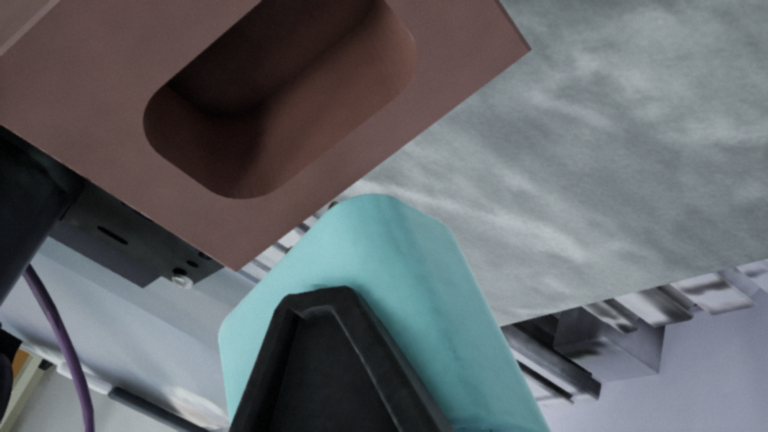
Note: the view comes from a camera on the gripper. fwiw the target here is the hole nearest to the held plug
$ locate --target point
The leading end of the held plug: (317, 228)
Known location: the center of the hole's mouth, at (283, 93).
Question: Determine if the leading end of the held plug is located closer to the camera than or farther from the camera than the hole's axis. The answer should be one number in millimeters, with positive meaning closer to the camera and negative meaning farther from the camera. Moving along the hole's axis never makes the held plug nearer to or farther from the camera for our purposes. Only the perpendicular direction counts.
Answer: -29.1

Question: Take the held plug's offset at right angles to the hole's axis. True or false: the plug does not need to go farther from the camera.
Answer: True

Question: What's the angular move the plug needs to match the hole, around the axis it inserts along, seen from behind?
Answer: 12 degrees clockwise

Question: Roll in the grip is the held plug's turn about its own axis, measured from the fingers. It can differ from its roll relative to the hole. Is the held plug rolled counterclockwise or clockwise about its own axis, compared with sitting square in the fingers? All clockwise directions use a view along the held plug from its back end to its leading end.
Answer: Counterclockwise
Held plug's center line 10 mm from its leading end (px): (328, 266)
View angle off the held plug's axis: 44°
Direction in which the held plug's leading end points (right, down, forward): [-0.27, -0.65, 0.71]
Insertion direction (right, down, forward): [-0.27, -0.66, 0.70]
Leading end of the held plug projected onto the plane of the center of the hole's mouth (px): (314, 219)
